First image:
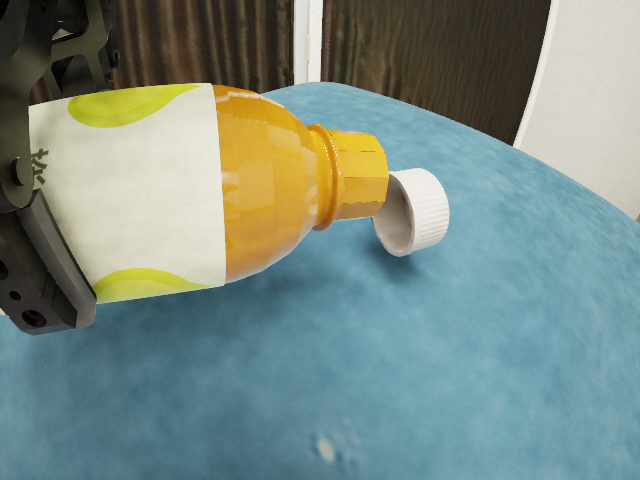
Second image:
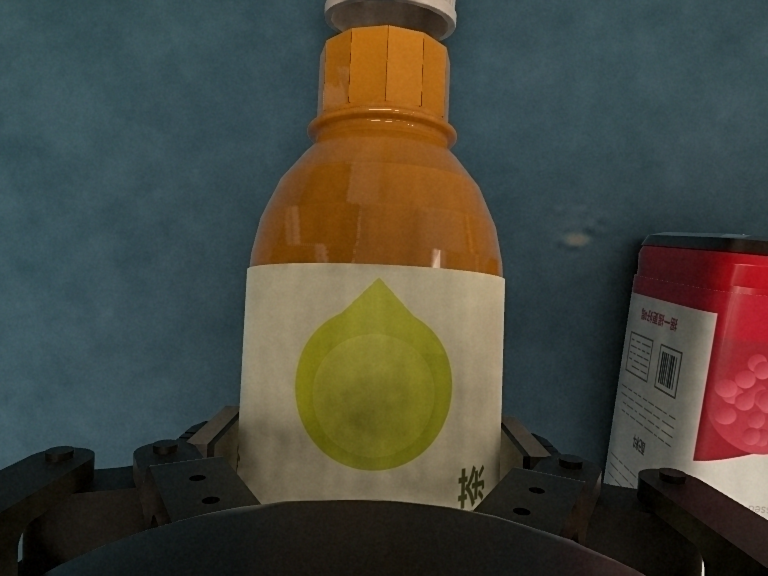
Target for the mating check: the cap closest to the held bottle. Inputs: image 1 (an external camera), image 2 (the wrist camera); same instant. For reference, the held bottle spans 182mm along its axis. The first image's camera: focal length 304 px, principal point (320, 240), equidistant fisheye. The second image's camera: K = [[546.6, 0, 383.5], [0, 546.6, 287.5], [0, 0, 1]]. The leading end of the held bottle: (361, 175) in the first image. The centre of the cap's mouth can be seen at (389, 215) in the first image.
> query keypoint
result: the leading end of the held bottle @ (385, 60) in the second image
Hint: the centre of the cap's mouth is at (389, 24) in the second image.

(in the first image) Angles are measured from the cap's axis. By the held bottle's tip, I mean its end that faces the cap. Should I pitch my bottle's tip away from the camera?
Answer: No.
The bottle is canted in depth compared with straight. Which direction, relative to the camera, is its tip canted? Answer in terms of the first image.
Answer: Away from the camera
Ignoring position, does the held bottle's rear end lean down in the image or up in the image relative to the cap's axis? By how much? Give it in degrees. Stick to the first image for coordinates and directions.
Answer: Up, 6°
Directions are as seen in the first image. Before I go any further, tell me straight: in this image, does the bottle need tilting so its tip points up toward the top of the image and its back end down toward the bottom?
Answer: Yes
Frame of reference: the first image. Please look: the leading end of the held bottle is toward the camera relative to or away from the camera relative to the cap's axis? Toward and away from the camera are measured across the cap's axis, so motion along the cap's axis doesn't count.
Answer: Toward
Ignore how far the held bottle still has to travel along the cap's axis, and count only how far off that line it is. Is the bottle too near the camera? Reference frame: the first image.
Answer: Yes
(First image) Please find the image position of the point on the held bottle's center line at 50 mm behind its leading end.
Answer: (237, 181)
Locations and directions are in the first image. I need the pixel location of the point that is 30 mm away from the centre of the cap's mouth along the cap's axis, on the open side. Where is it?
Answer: (331, 228)
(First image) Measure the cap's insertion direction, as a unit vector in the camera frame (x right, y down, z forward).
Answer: [0.93, -0.23, 0.28]
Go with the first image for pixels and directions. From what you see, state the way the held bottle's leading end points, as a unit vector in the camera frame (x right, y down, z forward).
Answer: [0.90, -0.12, 0.41]
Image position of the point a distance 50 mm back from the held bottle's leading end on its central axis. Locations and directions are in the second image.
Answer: (378, 241)
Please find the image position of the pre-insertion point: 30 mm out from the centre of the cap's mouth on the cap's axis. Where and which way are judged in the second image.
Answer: (382, 122)
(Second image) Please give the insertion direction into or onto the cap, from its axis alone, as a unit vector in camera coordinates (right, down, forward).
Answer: [0.07, -0.99, -0.11]
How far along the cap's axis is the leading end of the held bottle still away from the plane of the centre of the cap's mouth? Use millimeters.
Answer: 17.9 mm
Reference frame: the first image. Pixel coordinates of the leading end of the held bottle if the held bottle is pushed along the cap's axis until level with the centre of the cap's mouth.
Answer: (398, 169)
